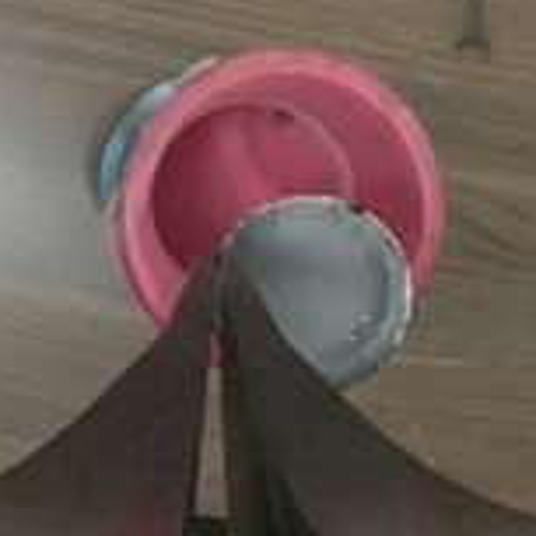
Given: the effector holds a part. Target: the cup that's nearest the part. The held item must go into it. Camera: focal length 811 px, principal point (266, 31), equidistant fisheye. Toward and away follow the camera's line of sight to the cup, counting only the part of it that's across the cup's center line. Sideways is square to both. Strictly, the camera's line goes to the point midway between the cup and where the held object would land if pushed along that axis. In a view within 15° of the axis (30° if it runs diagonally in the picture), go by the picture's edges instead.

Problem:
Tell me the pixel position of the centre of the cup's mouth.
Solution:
(291, 219)
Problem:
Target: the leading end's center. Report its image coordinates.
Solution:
(301, 286)
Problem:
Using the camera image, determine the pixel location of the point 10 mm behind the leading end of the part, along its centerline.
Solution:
(307, 294)
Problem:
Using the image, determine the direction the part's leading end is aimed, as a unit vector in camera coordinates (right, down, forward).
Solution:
[-0.09, 0.16, 0.98]
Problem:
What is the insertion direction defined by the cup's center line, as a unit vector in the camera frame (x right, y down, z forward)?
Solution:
[-0.22, 0.11, 0.97]
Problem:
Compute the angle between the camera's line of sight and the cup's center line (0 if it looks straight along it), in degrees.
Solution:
16°
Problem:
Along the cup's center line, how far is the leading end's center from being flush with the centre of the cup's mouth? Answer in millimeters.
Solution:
Can't tell exactly at this size: roughly 0 to 11 mm. A closer look would help.
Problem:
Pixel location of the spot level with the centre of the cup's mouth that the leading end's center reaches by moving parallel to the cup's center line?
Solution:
(292, 280)
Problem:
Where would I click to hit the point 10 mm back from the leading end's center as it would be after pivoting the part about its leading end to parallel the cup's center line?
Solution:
(315, 296)
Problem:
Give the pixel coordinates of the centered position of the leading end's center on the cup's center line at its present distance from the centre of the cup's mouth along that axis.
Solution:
(299, 222)
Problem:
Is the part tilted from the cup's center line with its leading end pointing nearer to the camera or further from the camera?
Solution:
Further
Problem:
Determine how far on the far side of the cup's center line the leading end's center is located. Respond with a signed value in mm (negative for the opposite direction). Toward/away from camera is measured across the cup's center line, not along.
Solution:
+7.2
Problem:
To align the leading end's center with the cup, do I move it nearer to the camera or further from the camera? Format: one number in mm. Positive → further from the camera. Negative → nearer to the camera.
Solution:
-7.2
